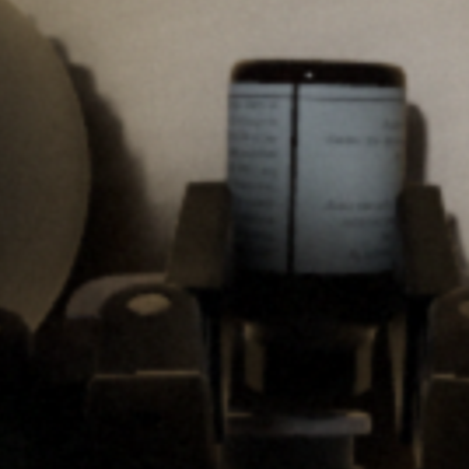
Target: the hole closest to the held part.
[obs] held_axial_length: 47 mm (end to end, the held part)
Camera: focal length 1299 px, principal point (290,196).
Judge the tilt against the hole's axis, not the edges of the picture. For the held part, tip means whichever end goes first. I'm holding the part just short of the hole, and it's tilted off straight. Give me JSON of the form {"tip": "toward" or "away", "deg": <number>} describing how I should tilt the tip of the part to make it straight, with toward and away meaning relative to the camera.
{"tip": "toward", "deg": 11}
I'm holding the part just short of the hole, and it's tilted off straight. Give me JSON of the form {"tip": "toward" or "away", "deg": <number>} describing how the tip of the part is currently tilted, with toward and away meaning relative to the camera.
{"tip": "away", "deg": 11}
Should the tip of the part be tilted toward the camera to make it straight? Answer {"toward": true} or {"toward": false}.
{"toward": true}
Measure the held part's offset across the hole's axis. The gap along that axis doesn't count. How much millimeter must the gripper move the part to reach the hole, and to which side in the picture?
3.1 mm to the left
